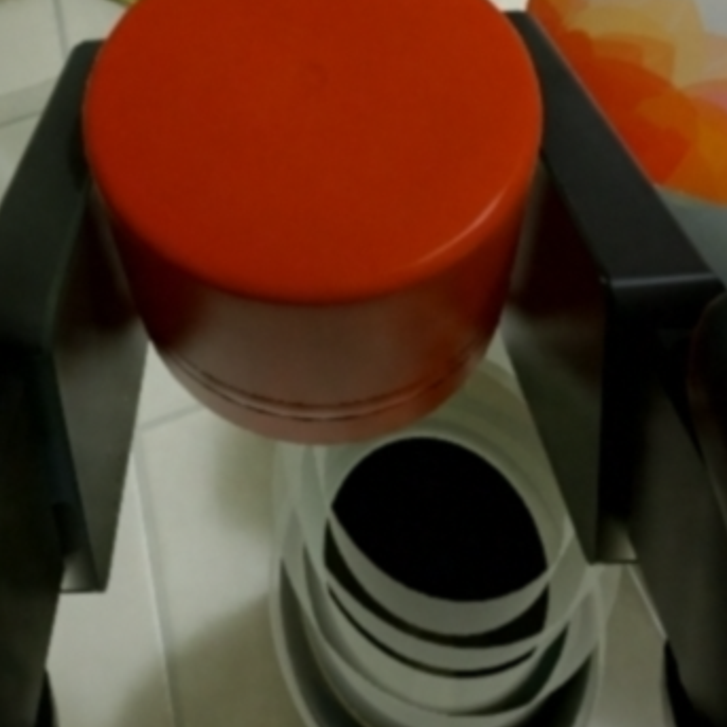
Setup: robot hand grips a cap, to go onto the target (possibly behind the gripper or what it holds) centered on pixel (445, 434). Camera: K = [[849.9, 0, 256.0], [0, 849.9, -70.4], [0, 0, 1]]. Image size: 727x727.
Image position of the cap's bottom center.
(316, 242)

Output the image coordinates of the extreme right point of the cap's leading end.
(504, 240)

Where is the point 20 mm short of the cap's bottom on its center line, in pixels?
(307, 97)

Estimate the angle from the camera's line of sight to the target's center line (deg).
14 deg

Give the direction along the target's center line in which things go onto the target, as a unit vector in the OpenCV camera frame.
[0.13, 0.70, 0.70]

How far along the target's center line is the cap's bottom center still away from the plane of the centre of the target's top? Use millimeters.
Hard to tell when looking along the axis: probably 0 to 10 mm. A side view would settle it.

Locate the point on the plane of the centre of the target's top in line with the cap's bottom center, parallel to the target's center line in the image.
(321, 271)

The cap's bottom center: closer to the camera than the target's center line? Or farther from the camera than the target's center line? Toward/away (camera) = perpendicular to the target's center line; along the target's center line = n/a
Farther

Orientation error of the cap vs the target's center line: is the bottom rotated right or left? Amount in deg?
Left, 3 deg

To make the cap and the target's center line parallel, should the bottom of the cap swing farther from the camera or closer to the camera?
Farther

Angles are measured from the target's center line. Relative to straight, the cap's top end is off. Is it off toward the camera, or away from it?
away
